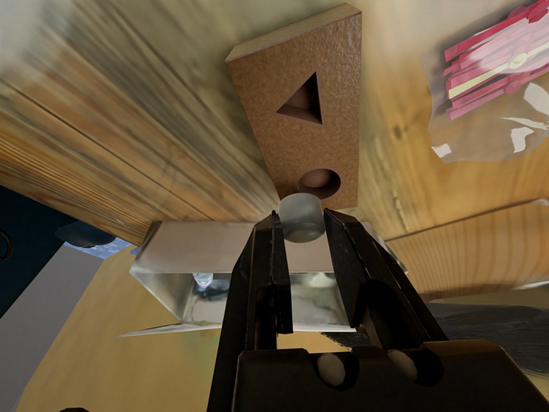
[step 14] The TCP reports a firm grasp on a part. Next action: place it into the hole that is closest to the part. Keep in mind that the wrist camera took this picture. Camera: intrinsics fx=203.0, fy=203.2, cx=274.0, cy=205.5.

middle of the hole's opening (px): (318, 185)
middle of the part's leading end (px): (299, 204)
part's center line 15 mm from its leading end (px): (302, 231)
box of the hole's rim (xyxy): [297, 168, 340, 199]
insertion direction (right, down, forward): [0.04, -0.76, 0.65]
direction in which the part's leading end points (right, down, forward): [-0.04, -0.84, 0.55]
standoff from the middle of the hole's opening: 1.32 cm
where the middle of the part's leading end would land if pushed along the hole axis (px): (298, 187)

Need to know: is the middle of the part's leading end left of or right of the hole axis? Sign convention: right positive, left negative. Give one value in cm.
-1.12

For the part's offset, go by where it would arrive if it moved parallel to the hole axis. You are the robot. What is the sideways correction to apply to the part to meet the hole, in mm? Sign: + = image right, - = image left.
+11.2 mm

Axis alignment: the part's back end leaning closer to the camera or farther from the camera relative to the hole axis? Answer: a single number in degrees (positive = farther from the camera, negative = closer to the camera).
8

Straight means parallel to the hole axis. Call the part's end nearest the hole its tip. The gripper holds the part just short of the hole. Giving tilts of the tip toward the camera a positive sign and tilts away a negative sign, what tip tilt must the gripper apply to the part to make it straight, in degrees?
-8°

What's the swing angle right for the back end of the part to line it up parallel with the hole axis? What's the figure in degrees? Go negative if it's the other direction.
-3

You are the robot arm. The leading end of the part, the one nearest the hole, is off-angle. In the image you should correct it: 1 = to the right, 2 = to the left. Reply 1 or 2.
1
